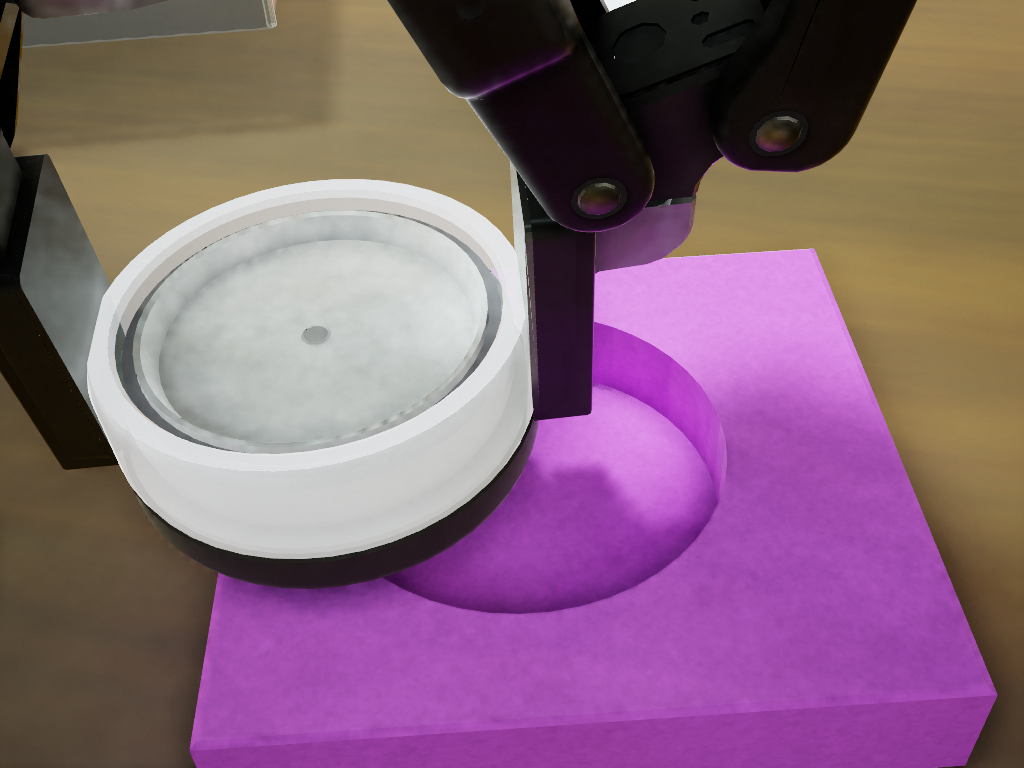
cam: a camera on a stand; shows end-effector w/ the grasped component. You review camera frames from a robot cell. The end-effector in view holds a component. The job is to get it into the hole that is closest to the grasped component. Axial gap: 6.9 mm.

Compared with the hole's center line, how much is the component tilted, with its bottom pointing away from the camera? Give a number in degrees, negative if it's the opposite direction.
1
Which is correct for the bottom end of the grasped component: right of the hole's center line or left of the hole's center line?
Left
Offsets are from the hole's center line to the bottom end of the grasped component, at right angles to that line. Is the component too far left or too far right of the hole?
left
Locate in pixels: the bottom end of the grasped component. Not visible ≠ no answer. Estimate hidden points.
(338, 426)
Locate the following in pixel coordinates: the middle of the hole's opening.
(520, 444)
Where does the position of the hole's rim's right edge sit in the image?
(719, 418)
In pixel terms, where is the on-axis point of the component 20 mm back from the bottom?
(313, 322)
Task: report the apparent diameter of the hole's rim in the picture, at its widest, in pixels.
411 px
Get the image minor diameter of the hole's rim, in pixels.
299 px
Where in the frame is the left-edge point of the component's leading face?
(136, 455)
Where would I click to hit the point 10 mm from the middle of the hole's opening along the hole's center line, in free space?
(517, 396)
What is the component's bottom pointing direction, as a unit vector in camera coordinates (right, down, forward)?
[0.06, 0.71, 0.70]
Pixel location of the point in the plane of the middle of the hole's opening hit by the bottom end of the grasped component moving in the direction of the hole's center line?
(344, 458)
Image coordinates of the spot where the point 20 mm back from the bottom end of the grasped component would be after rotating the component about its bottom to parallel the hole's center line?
(316, 320)
